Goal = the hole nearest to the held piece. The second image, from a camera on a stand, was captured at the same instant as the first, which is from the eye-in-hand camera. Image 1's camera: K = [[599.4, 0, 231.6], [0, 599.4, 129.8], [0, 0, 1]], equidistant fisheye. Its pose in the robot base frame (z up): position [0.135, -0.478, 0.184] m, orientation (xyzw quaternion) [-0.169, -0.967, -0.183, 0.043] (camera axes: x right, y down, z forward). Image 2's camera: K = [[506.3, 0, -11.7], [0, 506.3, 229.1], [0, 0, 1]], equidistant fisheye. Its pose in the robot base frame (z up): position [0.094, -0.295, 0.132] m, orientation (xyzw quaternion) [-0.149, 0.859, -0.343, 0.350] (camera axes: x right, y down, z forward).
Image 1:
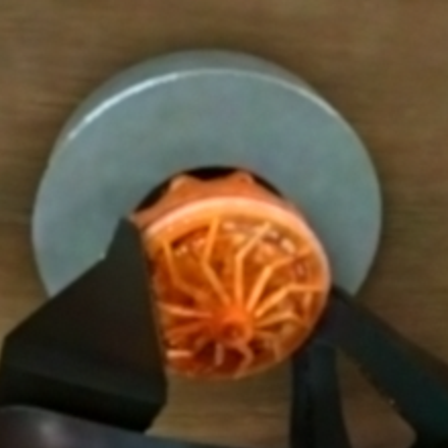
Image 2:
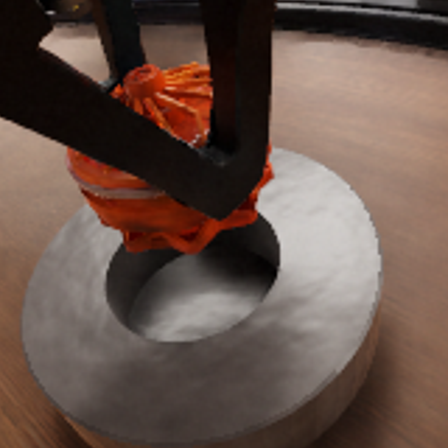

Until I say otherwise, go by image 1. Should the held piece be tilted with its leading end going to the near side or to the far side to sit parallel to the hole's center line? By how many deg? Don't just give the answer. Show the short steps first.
Leading end at (213, 252)
30 mm back along its center line: (229, 317)
If it were straight, that would be at (229, 319)
The difference has a component of 2.1 px to the near side
At about 3.36 px/mm, that's 2.1 / 3.36 = 0.6 mm
Its rear end leans asin(0.6 / 30) = 1° that way, so its leading end points to the far side
So: near side, 1 degree
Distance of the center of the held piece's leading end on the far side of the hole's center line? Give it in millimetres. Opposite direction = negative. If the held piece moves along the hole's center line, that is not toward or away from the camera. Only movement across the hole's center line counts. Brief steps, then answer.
Image 1: leading end at (213, 252), hole at (212, 244)
Image 2: leading end at (185, 190), hole at (190, 263)
Let g be the gap along the axis, d the offset away from image 1's camera, and s the offset to the right in image 1
s ≈ -0.1 mm
In image 1 it looks 2.1 mm out along the axis: 0.52 g + 0.85 d = 2.1
In image 2 it looks 18.6 mm out along the axis: 0.7 g - 0.55 d - 0.46 s = 18.6
Solving: g = 19.2 mm, d = -9.3 mm
So: -9.3
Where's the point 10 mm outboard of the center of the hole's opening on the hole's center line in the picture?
(216, 262)
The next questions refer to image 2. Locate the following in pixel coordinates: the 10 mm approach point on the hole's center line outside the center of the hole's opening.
(180, 239)
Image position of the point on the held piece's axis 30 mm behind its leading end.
(150, 96)
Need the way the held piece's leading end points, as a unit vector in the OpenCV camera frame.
[0.48, 0.71, 0.52]
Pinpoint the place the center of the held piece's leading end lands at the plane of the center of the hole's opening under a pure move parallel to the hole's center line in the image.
(202, 239)
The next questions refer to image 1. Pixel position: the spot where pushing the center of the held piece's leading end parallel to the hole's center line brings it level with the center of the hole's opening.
(206, 218)
